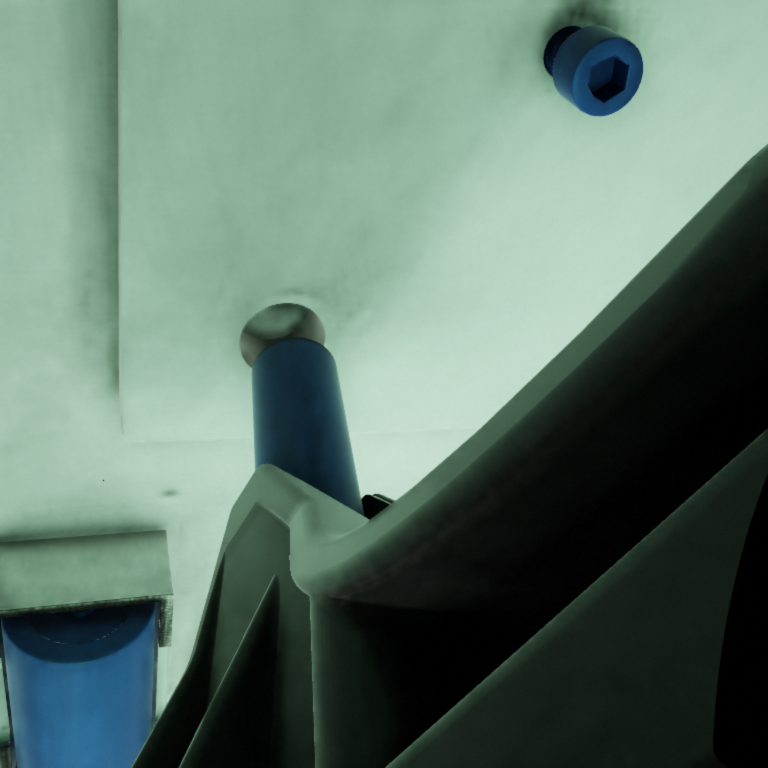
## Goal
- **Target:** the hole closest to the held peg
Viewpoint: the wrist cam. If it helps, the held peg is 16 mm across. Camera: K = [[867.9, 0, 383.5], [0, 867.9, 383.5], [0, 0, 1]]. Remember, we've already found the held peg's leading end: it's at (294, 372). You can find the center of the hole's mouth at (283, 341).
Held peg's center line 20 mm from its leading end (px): (301, 437)
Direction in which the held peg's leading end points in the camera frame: [-0.14, -0.56, 0.82]
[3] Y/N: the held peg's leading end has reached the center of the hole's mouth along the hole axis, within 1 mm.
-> No
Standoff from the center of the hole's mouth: 9.9 mm
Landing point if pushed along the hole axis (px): (284, 343)
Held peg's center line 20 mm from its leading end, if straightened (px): (317, 439)
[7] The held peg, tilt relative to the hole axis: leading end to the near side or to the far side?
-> Far side
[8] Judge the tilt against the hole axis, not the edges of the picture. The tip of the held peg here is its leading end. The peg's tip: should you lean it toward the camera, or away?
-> toward
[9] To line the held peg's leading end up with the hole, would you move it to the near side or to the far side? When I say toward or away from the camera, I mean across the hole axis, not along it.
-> Near side
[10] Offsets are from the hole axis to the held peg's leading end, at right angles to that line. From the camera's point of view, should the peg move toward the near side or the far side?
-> Toward the near side.
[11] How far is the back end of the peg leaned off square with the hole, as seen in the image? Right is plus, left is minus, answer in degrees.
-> -7°
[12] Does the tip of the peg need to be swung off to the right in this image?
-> No.
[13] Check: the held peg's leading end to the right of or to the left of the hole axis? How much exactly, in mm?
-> Right, 0.1 mm
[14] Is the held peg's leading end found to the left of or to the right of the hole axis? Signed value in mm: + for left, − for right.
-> -0.1
